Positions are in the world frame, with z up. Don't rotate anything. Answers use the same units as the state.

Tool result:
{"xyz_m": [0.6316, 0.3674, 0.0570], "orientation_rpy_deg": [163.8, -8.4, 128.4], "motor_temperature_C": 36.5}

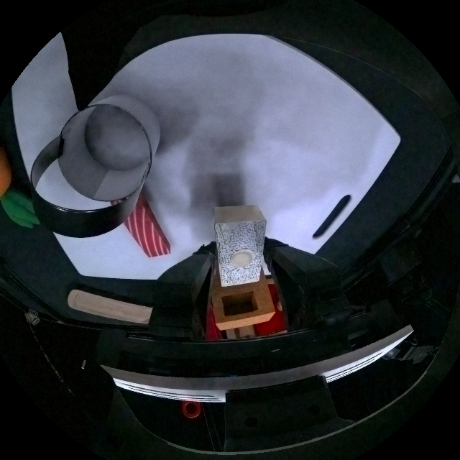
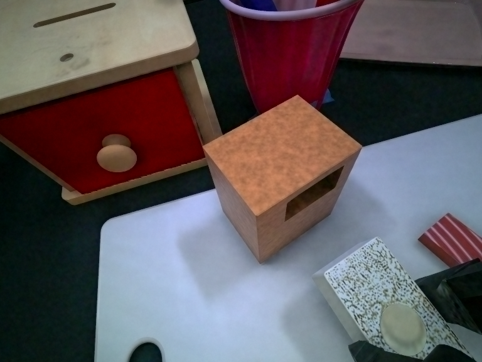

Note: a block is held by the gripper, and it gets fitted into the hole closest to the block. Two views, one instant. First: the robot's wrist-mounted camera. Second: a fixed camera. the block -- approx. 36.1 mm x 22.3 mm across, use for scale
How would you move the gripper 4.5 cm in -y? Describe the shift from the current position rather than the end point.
[0.0000, -0.0450, 0.0000]
